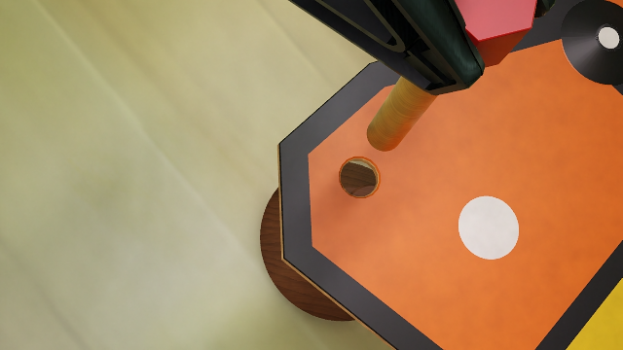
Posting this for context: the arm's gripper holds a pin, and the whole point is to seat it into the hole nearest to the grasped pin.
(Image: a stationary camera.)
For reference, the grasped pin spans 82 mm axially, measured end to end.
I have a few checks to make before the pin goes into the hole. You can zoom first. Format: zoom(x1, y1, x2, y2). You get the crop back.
zoom(290, 70, 440, 220)
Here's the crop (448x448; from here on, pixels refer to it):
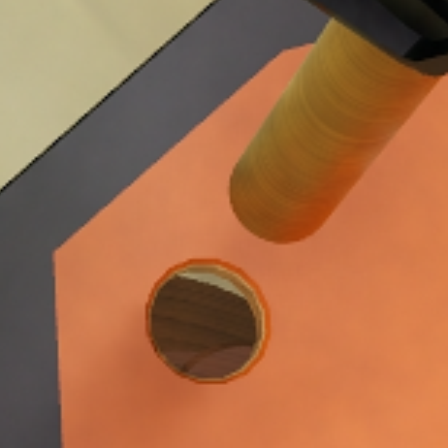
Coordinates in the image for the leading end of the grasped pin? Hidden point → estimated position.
(276, 197)
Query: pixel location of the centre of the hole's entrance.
(208, 320)
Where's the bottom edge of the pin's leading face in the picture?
(277, 248)
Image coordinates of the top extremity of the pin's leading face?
(275, 147)
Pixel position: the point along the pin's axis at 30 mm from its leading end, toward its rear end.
(365, 76)
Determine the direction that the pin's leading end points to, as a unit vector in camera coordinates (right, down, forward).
[-0.13, 0.23, 0.96]
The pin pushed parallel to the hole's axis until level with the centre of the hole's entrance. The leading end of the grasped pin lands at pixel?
(207, 265)
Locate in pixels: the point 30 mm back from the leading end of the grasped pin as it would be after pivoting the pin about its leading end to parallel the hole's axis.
(400, 76)
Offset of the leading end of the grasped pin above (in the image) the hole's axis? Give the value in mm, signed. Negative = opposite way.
4.7
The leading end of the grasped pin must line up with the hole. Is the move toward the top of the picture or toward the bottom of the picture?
down
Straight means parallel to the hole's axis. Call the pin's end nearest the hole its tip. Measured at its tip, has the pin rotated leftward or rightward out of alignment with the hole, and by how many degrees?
Rightward, 5°
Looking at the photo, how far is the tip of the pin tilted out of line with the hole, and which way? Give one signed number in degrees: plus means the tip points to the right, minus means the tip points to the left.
5°
